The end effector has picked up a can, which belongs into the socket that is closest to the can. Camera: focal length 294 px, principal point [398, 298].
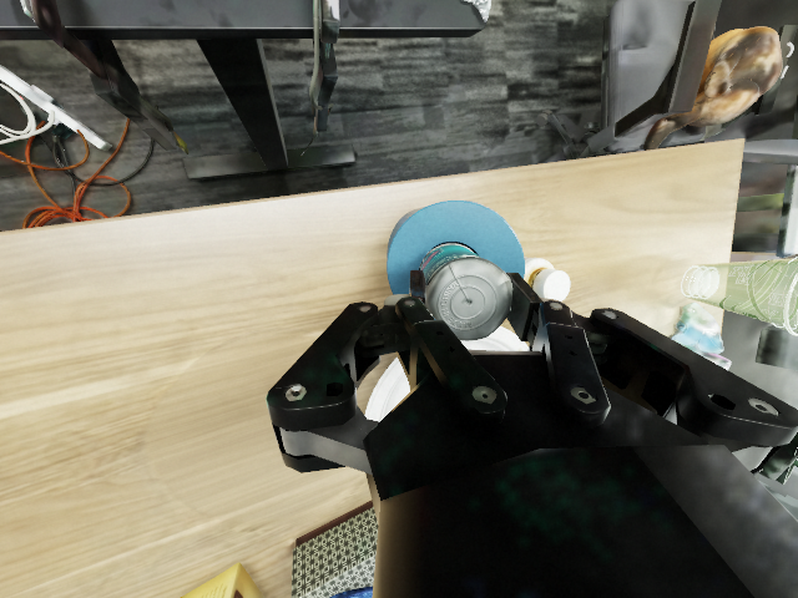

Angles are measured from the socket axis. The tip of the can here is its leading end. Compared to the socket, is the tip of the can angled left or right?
Left.
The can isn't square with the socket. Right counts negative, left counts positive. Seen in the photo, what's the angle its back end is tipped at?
-14.6°
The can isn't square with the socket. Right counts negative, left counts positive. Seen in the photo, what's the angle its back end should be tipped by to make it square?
14.6°
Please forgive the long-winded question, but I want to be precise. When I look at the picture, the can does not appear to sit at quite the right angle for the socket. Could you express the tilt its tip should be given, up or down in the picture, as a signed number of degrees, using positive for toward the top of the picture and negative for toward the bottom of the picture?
+2.0°
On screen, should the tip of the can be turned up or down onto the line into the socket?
up
